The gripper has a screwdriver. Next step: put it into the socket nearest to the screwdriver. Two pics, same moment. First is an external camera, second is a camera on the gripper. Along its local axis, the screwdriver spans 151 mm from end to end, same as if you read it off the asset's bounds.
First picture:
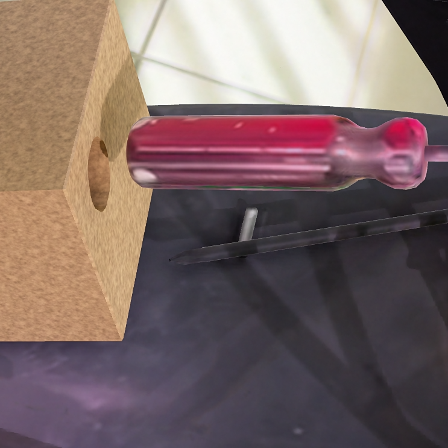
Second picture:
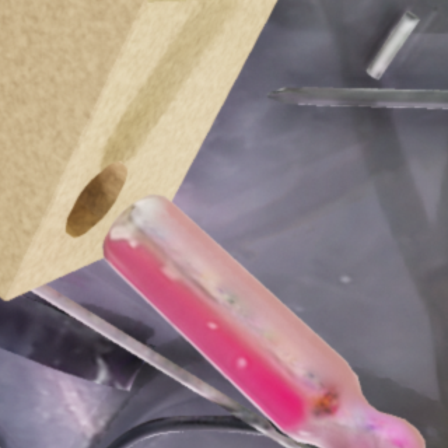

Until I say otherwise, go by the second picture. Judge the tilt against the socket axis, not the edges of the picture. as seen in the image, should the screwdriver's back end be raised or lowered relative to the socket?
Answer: it should be raised.

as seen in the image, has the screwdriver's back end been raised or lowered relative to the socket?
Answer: it's been lowered.

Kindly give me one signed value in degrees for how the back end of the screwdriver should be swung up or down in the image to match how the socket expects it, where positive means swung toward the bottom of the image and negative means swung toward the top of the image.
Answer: -6°

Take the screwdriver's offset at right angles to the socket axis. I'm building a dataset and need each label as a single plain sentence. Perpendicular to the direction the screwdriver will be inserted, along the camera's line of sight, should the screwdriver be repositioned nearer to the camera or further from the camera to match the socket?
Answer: It should be repositioned further from the camera.

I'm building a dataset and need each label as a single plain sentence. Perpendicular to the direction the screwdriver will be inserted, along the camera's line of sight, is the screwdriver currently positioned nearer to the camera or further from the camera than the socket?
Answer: It is positioned nearer to the camera.
